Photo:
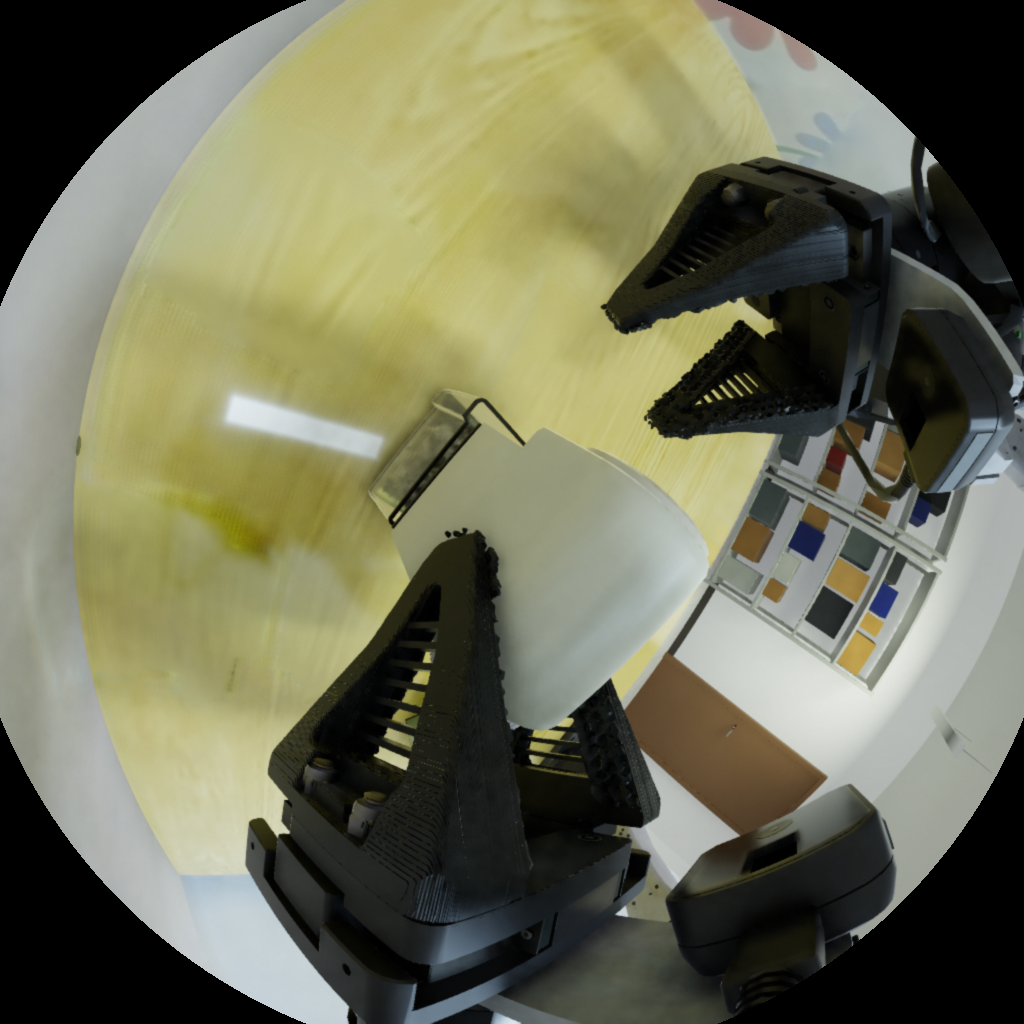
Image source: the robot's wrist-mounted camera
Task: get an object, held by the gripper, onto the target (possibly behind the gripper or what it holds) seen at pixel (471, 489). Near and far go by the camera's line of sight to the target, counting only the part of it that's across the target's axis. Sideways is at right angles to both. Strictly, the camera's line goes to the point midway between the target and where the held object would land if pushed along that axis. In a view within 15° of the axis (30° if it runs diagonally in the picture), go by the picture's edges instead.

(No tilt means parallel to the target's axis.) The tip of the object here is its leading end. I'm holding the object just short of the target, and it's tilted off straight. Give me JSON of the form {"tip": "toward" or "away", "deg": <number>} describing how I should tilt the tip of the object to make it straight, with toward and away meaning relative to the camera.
{"tip": "toward", "deg": 6}

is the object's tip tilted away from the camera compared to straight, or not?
yes

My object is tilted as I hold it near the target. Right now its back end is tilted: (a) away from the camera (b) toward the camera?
b

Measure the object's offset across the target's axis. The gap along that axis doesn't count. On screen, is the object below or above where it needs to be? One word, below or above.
below

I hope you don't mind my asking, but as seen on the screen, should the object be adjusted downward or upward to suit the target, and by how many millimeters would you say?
Upward, 4.1 mm

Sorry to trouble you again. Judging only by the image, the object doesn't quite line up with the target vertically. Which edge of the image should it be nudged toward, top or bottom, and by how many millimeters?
Top, 4.1 mm

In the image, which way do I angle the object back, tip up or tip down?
Tip down

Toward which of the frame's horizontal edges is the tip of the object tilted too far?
Toward the top edge

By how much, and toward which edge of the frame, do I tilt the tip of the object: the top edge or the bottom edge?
5° toward the bottom edge
